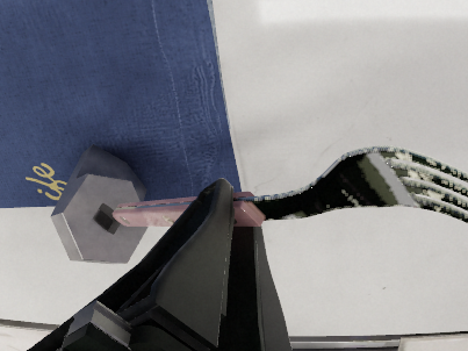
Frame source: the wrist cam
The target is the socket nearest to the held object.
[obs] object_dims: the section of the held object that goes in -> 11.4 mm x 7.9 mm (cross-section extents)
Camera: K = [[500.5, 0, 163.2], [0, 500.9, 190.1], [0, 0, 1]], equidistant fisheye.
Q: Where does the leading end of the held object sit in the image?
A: x=120, y=215
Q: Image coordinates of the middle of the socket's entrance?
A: x=108, y=218
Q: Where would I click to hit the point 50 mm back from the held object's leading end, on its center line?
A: x=163, y=213
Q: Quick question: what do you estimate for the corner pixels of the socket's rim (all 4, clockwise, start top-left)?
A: x=103, y=201, x=123, y=218, x=113, y=235, x=91, y=219
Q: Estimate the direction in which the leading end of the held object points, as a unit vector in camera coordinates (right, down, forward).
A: [-0.48, 0.06, 0.88]
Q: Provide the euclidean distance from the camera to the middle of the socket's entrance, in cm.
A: 28.7 cm
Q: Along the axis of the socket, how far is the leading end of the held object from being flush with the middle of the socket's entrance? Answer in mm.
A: 14.1 mm
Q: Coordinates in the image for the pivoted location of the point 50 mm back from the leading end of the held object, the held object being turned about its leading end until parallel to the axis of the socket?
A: x=169, y=203
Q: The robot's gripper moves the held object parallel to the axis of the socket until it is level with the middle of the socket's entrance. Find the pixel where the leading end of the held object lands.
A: x=108, y=217
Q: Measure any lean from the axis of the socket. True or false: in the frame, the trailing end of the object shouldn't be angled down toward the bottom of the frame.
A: True
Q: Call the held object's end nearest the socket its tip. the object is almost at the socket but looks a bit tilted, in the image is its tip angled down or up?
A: its tip is angled up.
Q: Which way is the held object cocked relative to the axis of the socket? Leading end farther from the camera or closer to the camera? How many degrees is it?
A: farther, 5.0°
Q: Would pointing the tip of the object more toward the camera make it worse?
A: No
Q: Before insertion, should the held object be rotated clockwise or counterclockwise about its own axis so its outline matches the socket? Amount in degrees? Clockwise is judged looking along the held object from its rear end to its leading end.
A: counterclockwise, 1.5°
